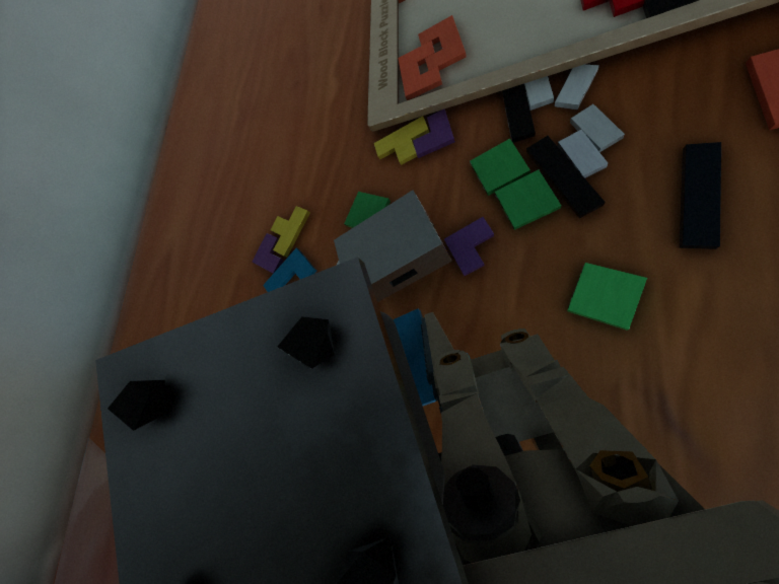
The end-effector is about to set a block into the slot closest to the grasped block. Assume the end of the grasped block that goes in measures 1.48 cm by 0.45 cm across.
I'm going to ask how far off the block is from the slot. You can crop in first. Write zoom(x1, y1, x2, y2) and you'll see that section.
zoom(300, 240, 490, 430)
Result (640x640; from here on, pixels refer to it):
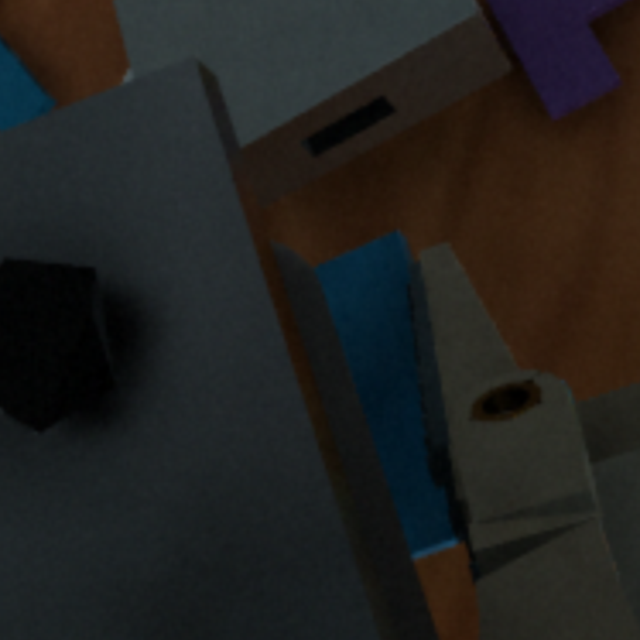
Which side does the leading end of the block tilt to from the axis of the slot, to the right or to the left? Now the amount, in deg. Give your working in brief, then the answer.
Leading end at (359, 253)
30 mm back along its center line: (415, 438)
If it were straight, that would be at (426, 431)
The difference has a component of 13.2 px to the left
At about 7.16 px/mm, that's 13.2 / 7.16 = 1.8 mm
Its back end leans asin(1.8 / 30) = 3° that way, so its leading end points to the right
So: 3° right
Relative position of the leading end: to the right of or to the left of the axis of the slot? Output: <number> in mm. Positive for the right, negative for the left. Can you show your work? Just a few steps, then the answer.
Leading end at (359, 253), slot at (347, 127)
Gap along the axis ≈ 23.1 mm
Pushed straight in, it lands at (316, 139)
Its miss has a component of 33.7 px to the left
Scale that way ≈ 5.99 px/mm
Offset = 33.7 / 5.99 = 5.6 mm
So: -5.6
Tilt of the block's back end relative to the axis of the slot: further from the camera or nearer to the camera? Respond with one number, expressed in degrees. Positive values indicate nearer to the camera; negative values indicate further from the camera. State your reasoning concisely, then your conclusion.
If it were straight, the block would be seen about 61° from end-on
It's seen about 65° from end-on
Its back end leans 65 - 61 = 4° further from the camera, so its leading end points nearer to the camera
So: -4
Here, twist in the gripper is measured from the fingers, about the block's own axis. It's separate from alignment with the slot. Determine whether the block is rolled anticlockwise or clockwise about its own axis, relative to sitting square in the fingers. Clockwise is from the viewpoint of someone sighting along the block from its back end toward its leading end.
anticlockwise
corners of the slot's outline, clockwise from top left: (298, 142), (383, 94), (397, 111), (314, 157)
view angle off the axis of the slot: 55°
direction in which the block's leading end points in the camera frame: [-0.23, -0.83, 0.51]
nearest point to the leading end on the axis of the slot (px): (393, 240)
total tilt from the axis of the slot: 5°
